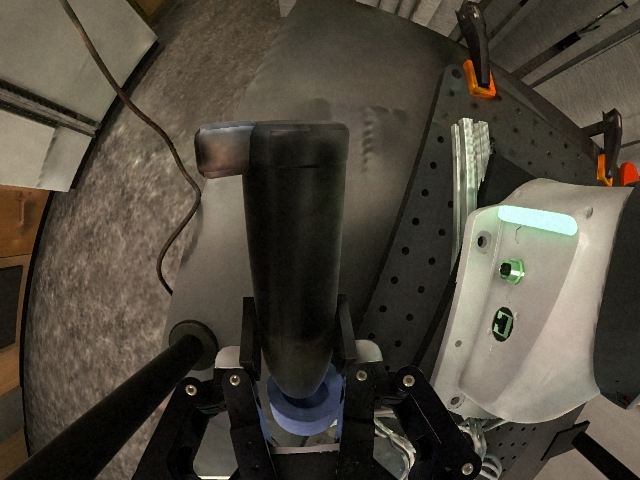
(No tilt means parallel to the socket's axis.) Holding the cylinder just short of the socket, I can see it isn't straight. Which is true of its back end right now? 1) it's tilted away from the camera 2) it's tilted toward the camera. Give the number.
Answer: 1

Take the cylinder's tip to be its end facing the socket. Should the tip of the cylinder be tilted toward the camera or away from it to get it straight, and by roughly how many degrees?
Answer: Away from the camera, 9°

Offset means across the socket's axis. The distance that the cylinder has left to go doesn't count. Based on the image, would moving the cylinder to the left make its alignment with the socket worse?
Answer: Yes
